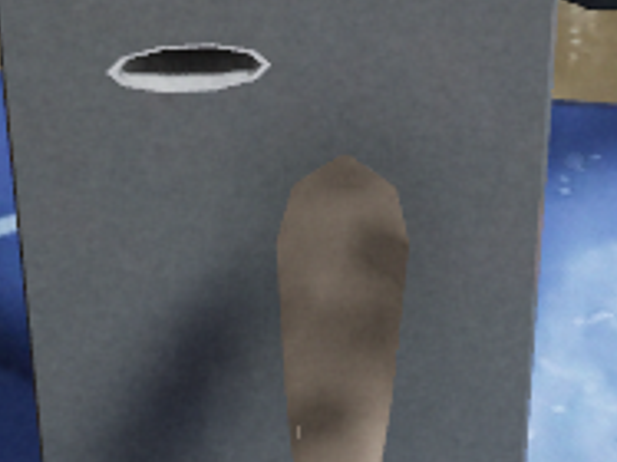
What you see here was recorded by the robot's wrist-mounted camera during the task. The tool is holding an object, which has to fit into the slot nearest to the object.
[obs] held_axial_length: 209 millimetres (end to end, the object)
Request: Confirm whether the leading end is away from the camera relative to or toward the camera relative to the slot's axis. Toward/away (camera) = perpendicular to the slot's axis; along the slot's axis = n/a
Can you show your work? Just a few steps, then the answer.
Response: Leading end at (345, 158), slot at (189, 68)
Gap along the axis ≈ 10.6 mm
Pushed straight in, it lands at (331, 81)
Its miss has a component of 31.5 px away from the camera
Scale that way ≈ 10.92 px/mm
Offset = 31.5 / 10.92 = 2.9 mm
Answer: away

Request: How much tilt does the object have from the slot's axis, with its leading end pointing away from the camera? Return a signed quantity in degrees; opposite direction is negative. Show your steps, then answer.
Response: Leading end at (345, 158)
20 mm back along its center line: (340, 355)
If it were straight, that would be at (375, 325)
The difference has a component of 27.1 px away from the camera
At about 11.25 px/mm, that's 27.1 / 11.25 = 2.4 mm
Its tail end leans asin(2.4 / 20) = 7° that way, so its leading end points toward the camera
Answer: -7

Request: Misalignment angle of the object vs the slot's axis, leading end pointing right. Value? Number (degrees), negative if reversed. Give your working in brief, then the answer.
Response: Leading end at (345, 158)
20 mm back along its center line: (340, 355)
If it were straight, that would be at (375, 325)
The difference has a component of 37.5 px left
At about 14.57 px/mm, that's 37.5 / 14.57 = 2.6 mm
Its tail end leans asin(2.6 / 20) = 7° that way, so its leading end points right
Answer: +7
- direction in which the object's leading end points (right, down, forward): [0.00, -0.74, 0.68]
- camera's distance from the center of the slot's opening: 18.7 cm
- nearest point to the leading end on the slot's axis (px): (196, 146)
